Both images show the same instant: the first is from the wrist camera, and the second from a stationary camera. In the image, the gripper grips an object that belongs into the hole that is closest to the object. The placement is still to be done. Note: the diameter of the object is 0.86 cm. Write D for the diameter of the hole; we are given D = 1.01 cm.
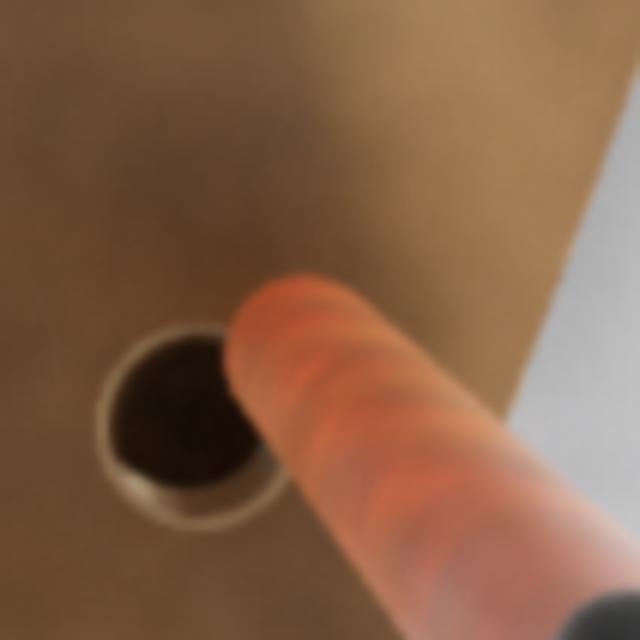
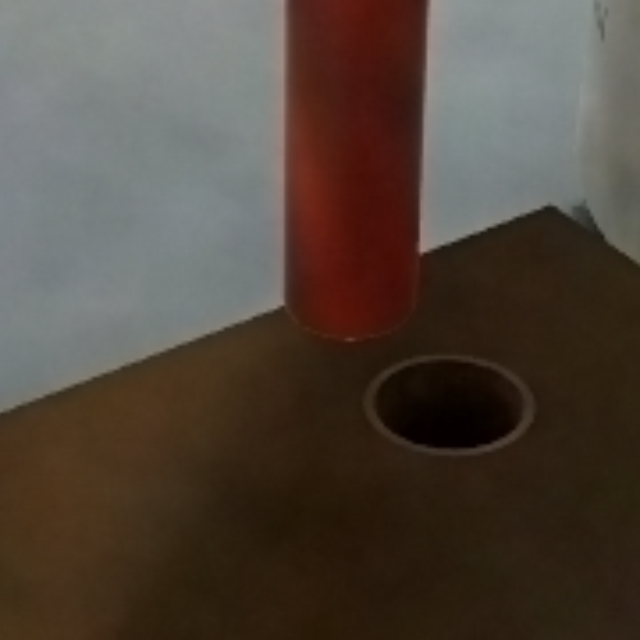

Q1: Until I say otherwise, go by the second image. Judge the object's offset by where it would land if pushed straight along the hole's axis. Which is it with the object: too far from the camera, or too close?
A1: Too close to the camera, 2 mm.

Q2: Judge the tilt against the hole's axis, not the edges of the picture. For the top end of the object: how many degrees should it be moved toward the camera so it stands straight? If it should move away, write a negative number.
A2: -2°

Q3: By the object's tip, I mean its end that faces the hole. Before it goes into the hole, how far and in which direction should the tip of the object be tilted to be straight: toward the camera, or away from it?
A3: 2° toward the camera

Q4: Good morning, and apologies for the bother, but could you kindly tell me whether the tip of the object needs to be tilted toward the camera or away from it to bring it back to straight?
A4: Toward

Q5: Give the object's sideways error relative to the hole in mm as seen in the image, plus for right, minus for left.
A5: -7 mm

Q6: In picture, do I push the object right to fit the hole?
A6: Yes
